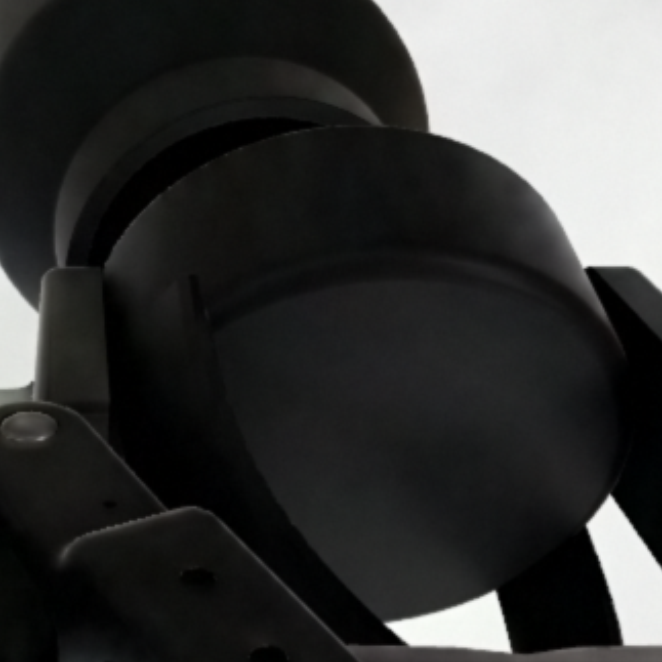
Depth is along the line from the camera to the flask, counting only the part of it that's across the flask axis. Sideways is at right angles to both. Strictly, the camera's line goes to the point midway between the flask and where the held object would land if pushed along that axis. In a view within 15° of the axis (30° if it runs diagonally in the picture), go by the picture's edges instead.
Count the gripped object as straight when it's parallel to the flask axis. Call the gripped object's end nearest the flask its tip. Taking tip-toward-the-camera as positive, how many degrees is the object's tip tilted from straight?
9 degrees
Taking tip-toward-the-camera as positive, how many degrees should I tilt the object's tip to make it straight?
-9 degrees
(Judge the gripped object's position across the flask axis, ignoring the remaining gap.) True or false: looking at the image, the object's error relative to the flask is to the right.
True
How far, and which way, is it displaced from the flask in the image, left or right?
6.0 mm right
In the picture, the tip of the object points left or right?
right
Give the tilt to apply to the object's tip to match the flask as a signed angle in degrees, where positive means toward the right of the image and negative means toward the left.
-10°
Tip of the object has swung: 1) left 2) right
2
